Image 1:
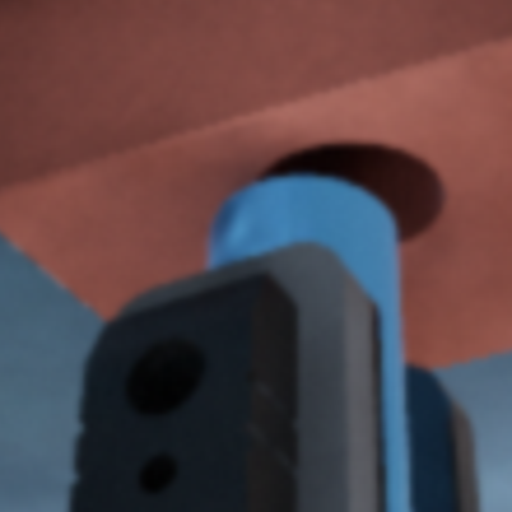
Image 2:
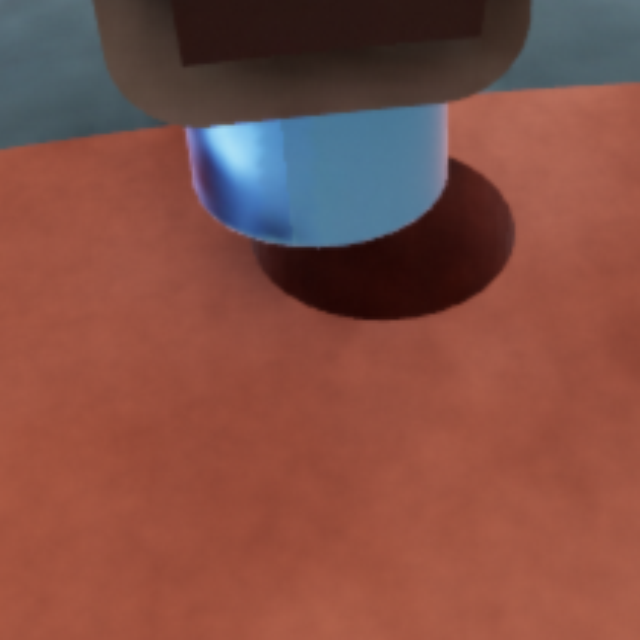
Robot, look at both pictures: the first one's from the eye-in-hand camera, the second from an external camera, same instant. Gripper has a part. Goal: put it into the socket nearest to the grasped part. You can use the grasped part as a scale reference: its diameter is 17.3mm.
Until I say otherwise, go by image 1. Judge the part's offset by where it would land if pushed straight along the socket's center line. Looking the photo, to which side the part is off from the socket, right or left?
Left
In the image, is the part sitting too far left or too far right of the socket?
Left
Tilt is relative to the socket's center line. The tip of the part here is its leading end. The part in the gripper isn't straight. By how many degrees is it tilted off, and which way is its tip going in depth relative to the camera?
5°, tip away from the camera
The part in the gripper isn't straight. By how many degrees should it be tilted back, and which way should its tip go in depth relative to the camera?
5°, tip toward the camera
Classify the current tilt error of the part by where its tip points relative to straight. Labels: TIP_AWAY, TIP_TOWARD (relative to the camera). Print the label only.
TIP_AWAY
